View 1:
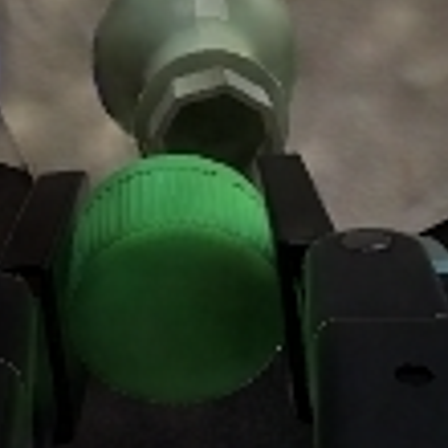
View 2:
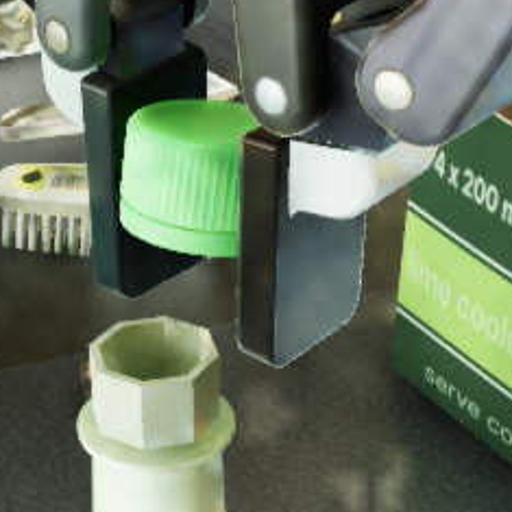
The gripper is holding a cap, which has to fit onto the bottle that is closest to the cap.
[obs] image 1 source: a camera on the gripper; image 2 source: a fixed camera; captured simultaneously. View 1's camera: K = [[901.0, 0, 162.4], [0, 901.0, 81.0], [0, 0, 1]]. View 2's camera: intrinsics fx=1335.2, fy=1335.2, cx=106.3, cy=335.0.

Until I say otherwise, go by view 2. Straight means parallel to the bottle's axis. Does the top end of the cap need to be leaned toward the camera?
Yes

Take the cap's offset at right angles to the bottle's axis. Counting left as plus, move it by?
8.5 mm

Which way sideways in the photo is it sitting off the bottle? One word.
right

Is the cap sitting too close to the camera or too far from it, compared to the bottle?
Too close

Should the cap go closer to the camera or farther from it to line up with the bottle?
Farther

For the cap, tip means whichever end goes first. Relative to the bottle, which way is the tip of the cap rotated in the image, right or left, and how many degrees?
Left, 6.0 degrees
